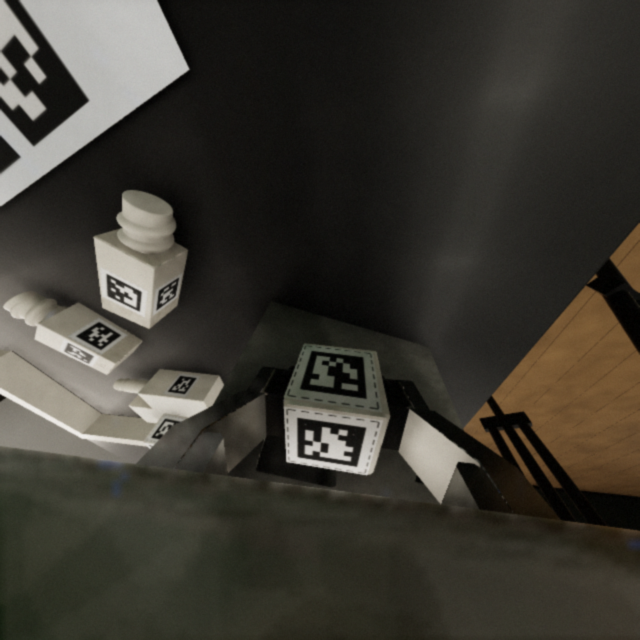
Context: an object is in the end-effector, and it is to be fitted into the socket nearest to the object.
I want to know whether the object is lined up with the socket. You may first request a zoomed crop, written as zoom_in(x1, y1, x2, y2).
zoom_in(180, 320, 380, 520)
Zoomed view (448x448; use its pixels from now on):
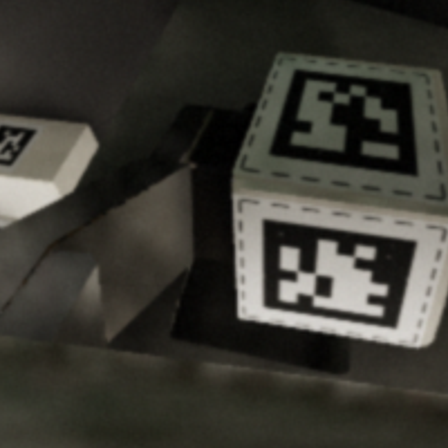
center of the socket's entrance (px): (276, 256)
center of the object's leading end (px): (339, 243)
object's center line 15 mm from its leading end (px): (346, 184)
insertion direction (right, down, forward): [-0.26, 0.74, 0.62]
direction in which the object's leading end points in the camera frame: [-0.05, 0.89, 0.45]
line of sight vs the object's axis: 35°
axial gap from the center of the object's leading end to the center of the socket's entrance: 11.6 mm
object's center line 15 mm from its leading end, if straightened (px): (367, 205)
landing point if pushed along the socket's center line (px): (321, 267)

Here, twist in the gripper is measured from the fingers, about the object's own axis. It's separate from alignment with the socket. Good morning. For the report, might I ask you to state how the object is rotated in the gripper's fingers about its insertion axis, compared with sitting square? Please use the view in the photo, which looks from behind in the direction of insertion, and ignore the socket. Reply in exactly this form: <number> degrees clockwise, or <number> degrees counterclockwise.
2 degrees clockwise

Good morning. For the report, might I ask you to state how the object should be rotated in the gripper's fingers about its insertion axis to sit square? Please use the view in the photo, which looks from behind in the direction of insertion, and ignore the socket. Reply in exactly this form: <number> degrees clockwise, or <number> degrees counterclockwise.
2 degrees counterclockwise

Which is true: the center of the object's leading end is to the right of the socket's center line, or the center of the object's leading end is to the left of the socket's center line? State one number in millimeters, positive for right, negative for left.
9.1

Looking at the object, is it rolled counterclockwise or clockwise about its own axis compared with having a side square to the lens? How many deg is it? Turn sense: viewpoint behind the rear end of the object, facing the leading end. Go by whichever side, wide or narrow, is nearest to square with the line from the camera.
2° counterclockwise

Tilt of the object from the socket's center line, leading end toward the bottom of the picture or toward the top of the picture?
down

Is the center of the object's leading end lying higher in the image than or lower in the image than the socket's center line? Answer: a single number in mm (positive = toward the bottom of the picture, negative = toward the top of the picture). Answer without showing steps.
1.1
